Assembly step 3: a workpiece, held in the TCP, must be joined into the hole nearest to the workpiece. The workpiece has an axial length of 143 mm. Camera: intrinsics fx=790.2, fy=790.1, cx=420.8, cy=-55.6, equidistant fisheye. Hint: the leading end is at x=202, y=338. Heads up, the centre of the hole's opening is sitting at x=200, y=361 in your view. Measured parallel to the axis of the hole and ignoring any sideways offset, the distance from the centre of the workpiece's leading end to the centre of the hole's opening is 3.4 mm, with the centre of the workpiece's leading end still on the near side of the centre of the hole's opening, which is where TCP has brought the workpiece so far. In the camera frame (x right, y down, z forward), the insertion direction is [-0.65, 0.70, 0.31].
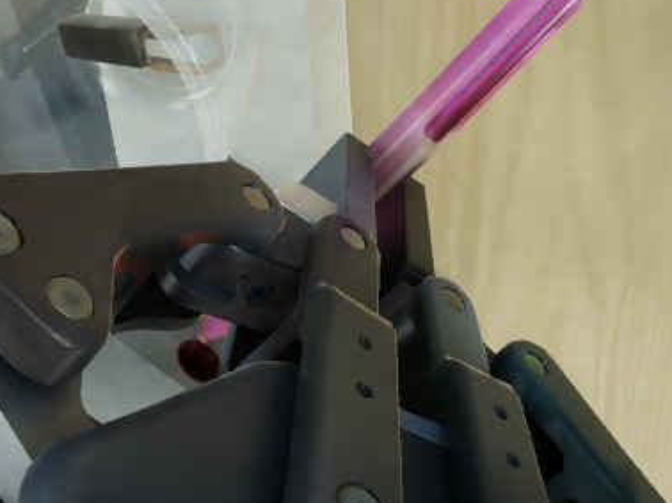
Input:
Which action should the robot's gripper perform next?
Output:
Swing the workpiece's back end 2 degrees toward the bottom of the picture and 5 degrees to the near side, pivoting on its leading end. Move the workpiece 4.2 mm toward the bottom of the picture and 3.0 mm to the near side. Then slide it straight in.
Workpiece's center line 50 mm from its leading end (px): x=317, y=231
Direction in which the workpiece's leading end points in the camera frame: [-0.65, 0.72, 0.23]
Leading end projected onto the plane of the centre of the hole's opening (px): x=195, y=344
